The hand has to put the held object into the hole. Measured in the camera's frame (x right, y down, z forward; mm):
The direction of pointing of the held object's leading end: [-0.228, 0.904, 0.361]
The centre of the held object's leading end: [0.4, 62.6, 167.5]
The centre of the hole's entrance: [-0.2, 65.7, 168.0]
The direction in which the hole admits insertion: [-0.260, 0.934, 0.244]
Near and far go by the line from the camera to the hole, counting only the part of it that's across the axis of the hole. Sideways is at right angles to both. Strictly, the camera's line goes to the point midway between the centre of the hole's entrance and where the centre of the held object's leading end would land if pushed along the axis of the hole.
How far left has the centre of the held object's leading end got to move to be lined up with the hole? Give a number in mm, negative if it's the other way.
-0.2

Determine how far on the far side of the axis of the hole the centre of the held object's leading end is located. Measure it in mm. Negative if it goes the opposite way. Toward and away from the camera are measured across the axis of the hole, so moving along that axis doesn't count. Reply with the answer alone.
0.2

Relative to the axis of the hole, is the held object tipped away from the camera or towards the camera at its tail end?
Towards
